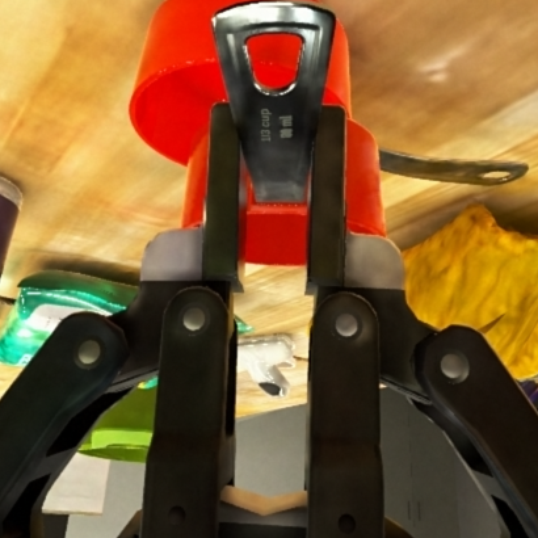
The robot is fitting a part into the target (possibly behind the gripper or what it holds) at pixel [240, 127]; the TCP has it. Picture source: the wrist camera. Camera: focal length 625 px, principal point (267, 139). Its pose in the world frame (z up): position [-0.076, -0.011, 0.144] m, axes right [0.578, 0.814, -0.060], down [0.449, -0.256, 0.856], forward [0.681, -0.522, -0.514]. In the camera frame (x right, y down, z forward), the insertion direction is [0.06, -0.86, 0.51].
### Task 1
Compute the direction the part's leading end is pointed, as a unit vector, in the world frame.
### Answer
[-0.11, 0.05, -0.99]
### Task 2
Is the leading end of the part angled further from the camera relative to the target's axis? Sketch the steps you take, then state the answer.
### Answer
If it were straight, the part would be seen about 60° from end-on
It's seen about 66° from end-on
Its rear end leans 66 - 60 = 6° further from the camera, so its leading end points nearer to the camera
Answer: No
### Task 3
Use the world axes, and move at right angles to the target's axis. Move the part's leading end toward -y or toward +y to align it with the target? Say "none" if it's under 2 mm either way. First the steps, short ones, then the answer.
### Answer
Move to the right ≈ -14.7 mm, along [0.62, 0.79, 0.00]
Move further from the camera ≈ 0.4 mm, along [0.79, -0.62, 0.00]
y: -14.7 × 0.79 + 0.4 × -0.62 = -11.9 mm
Answer: -y
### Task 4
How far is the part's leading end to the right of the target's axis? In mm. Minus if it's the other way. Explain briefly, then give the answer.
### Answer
Leading end at (283, 145), target at (240, 127)
Gap along the axis ≈ 5.7 mm
Pushed straight in, it lands at (284, 130)
Its miss has a component of 44.6 px to the right
Scale that way ≈ 3.04 px/mm
Offset = 44.6 / 3.04 = 14.7 mm
Answer: 14.7
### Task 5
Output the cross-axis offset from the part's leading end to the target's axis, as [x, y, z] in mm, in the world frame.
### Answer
[-8.8, -11.8, 0.0]
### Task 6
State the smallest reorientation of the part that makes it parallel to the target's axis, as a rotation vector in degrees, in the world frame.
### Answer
[-3, -6, 0]
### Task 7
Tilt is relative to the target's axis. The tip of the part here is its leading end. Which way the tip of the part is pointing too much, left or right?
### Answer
It points too much to the left.
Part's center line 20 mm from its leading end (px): (282, 204)
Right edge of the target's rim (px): (344, 135)
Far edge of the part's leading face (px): (278, 177)
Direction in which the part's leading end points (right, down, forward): [0.03, -0.91, 0.41]
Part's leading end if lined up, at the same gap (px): (238, 142)
